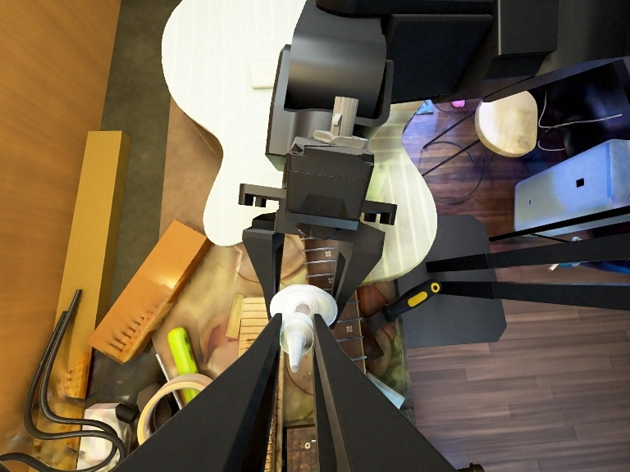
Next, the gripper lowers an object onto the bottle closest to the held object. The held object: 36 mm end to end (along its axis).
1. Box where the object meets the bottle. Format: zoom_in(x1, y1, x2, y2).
zoom_in(260, 280, 380, 400)
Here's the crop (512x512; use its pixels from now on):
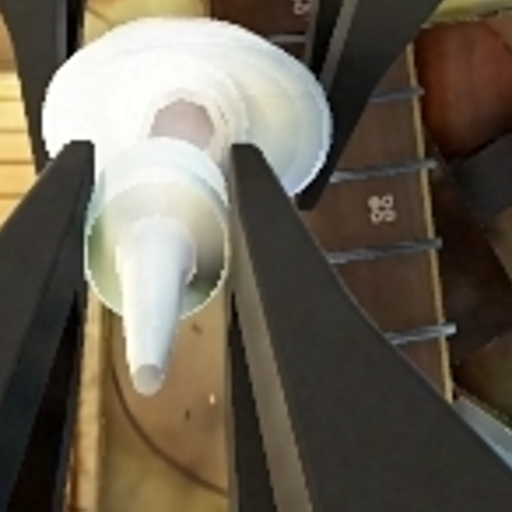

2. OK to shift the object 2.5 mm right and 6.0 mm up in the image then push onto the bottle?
No. Tilt the object's back end 8° up in the image, pivoting on its leading end. Then make that move, and push it straight on.
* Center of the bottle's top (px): (183, 133)
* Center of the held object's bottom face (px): (159, 209)
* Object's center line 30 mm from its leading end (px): (150, 343)
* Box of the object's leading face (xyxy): [89, 138, 230, 281]
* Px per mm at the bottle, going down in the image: 7.7
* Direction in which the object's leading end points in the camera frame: [-0.05, 0.06, 1.00]

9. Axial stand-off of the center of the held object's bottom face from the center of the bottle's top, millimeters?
Can't tell exactly from nearly end-on: probably 7 to 21 mm. A side view would settle it.
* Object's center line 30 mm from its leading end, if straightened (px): (148, 288)
